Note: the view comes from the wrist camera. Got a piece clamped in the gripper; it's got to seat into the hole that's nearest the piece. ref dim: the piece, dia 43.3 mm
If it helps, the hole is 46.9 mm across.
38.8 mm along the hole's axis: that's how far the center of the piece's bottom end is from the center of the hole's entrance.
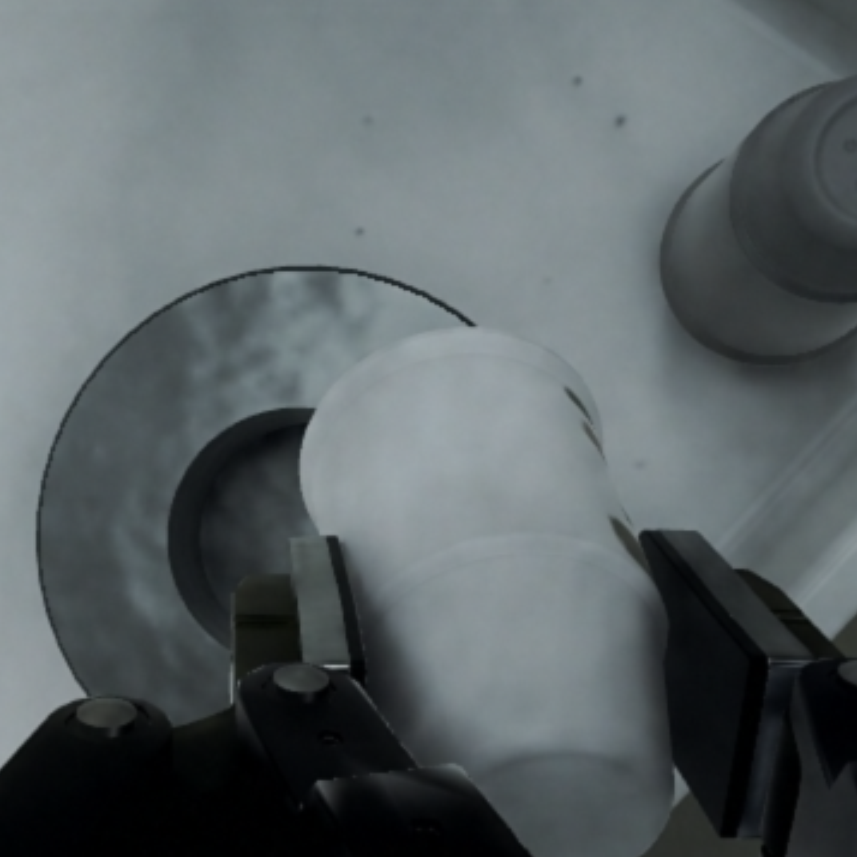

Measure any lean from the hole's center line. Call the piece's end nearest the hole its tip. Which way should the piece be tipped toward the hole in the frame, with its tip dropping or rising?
dropping
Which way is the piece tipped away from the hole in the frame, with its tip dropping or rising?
rising
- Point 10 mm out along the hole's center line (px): [287, 538]
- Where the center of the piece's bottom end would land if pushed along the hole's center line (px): [449, 470]
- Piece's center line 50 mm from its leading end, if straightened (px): [444, 429]
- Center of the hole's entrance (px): [294, 538]
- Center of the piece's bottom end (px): [447, 457]
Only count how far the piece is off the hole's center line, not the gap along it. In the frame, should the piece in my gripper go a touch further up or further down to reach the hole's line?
down
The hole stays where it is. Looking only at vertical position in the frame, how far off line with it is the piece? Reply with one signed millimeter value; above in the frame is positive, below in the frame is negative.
+12 mm
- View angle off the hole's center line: 7 degrees
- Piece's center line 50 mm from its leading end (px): [512, 697]
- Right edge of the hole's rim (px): [427, 538]
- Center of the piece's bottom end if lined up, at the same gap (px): [263, 538]
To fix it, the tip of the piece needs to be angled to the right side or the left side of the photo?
It needs to be angled to the right side.
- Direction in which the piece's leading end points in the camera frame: [0.01, -0.62, 0.78]
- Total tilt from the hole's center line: 39 degrees
